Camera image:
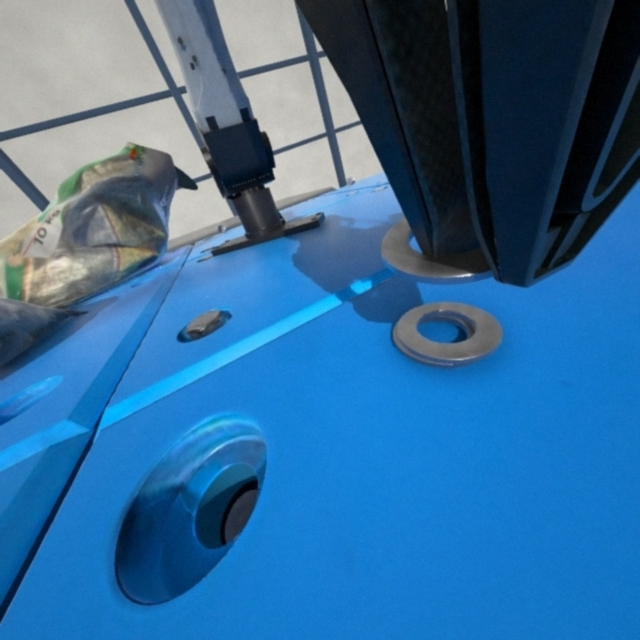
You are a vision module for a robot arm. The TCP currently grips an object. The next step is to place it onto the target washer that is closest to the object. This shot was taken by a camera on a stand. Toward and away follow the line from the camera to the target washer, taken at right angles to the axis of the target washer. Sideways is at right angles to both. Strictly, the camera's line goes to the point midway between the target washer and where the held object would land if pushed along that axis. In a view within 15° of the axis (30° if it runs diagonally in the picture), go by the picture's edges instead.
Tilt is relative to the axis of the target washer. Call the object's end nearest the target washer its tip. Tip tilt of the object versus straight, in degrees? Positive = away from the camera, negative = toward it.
+13°
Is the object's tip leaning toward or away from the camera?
It's leaning away from the camera.
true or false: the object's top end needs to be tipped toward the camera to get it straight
false
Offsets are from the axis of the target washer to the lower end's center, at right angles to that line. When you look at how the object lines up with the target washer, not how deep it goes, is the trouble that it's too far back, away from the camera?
No
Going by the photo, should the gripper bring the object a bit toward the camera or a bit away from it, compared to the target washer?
A bit away from the camera, 8 mm.
